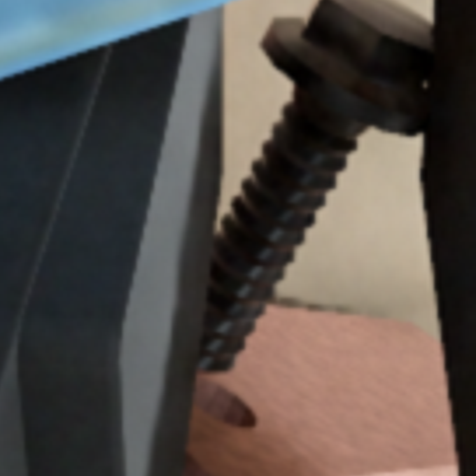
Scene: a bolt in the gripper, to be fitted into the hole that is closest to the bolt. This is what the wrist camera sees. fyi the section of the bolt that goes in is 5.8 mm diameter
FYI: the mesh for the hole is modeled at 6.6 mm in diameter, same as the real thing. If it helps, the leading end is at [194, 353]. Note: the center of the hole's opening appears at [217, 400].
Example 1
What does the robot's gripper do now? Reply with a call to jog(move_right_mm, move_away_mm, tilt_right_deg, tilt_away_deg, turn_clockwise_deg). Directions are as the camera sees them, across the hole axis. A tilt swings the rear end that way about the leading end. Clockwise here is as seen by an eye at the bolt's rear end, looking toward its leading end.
jog(3.0, 1.9, -1, 13, 0)
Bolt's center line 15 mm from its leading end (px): [293, 174]
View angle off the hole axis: 71°
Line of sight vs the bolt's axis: 60°
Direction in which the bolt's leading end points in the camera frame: [-0.46, 0.86, 0.19]
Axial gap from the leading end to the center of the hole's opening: 3 mm
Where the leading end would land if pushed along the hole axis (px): [176, 387]
